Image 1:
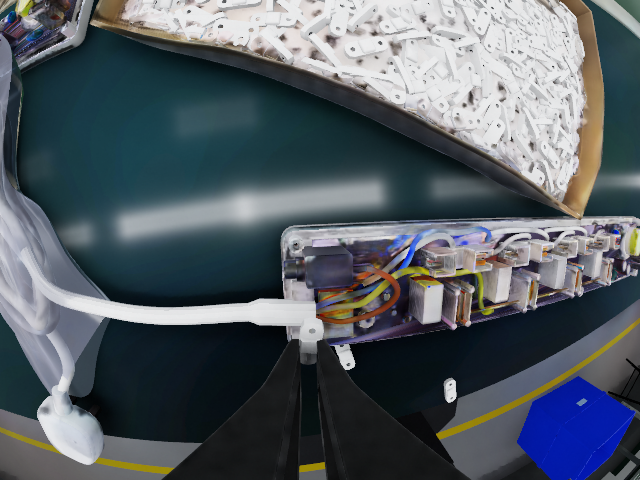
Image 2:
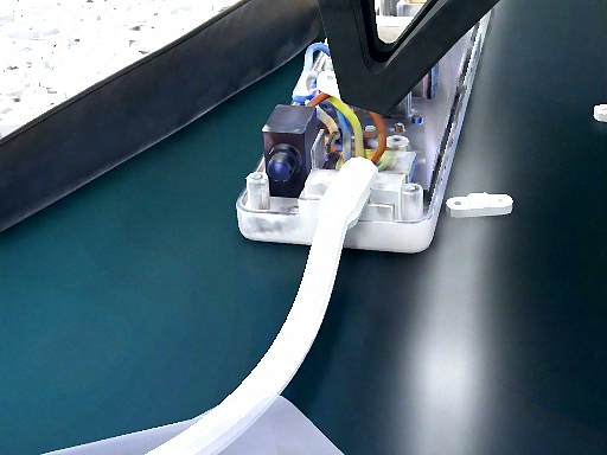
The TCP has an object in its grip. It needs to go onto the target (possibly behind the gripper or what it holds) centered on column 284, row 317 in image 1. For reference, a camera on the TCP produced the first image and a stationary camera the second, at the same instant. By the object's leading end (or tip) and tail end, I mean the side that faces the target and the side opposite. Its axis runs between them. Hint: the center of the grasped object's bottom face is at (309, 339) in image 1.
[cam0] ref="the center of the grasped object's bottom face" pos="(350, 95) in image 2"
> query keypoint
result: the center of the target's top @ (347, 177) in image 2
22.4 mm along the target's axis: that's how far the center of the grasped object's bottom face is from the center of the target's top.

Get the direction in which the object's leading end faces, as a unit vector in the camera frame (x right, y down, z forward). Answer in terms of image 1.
[-0.04, -0.42, 0.91]
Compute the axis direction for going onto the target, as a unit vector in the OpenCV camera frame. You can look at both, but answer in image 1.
[-0.13, -0.14, 0.98]
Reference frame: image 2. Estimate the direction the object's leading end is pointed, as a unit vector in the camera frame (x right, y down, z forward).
[-0.20, 0.75, 0.63]
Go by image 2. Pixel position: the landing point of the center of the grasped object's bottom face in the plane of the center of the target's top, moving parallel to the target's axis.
(352, 163)
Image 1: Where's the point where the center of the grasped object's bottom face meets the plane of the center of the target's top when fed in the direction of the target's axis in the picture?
(304, 315)
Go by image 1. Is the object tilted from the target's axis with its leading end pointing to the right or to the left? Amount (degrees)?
6° right
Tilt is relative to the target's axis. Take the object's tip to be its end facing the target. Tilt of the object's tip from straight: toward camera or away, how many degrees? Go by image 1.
Toward, 16°
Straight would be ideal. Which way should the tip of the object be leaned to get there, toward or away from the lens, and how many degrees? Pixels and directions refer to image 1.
Away from the lens, 16°
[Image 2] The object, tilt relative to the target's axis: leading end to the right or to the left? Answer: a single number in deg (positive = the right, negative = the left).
-15
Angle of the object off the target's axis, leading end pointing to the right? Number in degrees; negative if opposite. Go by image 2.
-15
